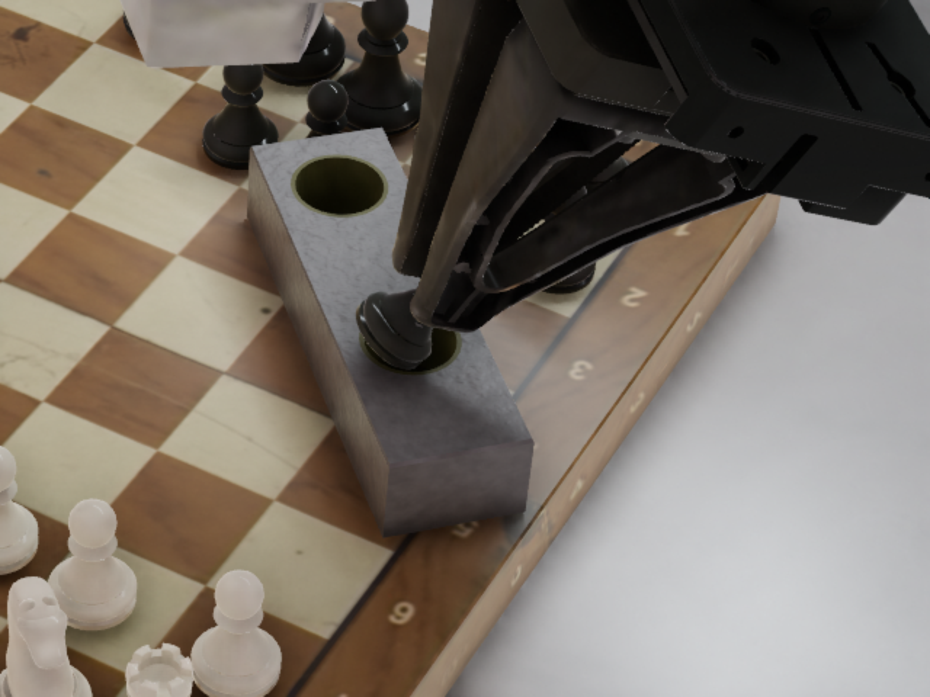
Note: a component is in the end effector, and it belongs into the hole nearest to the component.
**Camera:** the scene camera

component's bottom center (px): (386, 337)
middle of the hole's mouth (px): (410, 339)
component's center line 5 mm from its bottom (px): (403, 320)
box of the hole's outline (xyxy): [364, 308, 456, 371]
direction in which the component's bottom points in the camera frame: [-0.66, 0.60, 0.45]
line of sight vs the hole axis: 47.5°
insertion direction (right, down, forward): [-0.08, 0.73, 0.68]
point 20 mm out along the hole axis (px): (417, 260)
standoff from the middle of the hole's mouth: 4.9 mm
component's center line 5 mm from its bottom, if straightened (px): (388, 317)
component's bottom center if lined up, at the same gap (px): (412, 320)
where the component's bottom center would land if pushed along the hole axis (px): (384, 356)

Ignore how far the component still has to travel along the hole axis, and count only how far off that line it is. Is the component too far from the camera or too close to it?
Too close to the camera, by 5.2 mm.

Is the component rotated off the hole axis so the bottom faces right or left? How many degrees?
36.8° left

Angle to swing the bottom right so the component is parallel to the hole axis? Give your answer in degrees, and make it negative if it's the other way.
36.8

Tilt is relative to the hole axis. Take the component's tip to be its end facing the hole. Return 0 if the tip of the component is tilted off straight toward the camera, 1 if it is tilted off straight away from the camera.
0

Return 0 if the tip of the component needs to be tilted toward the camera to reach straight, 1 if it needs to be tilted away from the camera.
1
